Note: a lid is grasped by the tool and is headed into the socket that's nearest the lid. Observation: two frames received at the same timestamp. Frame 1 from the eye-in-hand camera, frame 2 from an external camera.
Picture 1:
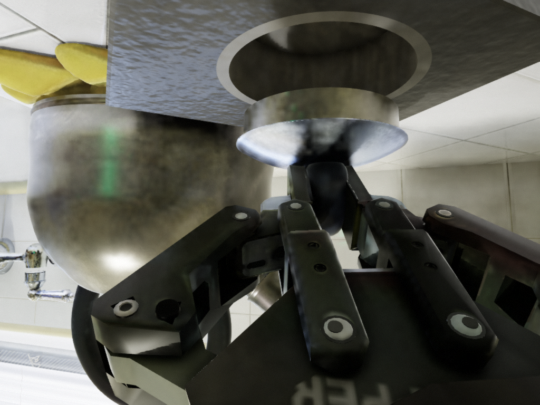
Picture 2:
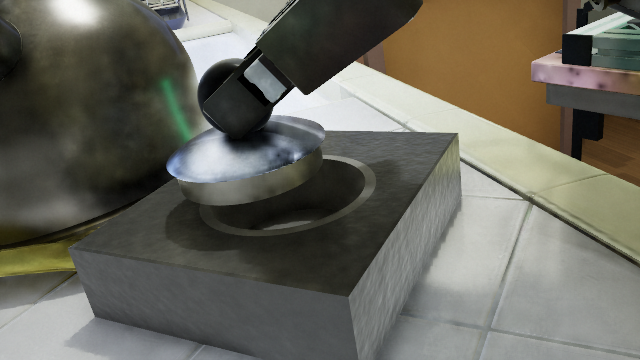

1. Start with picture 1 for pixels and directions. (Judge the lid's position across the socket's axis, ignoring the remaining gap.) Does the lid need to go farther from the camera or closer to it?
Closer to the camera, by 14.6 mm.
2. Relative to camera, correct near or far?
Near
